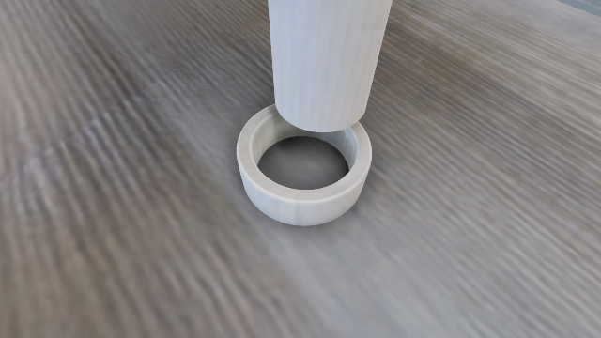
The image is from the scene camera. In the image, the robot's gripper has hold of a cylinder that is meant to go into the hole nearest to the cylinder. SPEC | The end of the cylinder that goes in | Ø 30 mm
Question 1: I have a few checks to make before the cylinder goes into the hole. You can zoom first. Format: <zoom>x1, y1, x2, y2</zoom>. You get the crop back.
<zoom>120, 0, 430, 310</zoom>
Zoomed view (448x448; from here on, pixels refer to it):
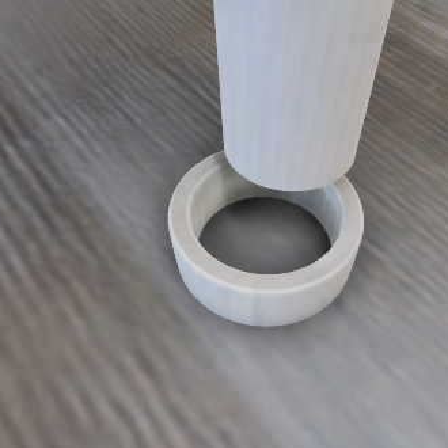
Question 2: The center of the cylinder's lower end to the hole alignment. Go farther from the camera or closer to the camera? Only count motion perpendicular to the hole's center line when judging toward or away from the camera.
Closer
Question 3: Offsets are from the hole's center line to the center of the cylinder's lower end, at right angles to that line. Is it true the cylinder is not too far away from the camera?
No
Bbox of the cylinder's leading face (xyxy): [224, 105, 355, 191]
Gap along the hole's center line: 4 mm
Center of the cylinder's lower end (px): [289, 144]
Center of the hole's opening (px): [265, 207]
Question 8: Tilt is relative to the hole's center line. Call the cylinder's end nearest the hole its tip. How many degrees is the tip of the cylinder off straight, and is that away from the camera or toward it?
2°, toward the camera
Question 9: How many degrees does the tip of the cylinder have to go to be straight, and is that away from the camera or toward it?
2°, away from the camera
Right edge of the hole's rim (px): [344, 213]
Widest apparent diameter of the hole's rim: 156 px
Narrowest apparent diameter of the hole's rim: 119 px
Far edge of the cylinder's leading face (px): [291, 105]
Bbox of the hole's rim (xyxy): [187, 154, 344, 273]
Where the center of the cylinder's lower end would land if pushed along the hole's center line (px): [288, 157]
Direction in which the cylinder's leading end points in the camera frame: [-0.02, 0.60, 0.80]
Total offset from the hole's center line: 17 mm
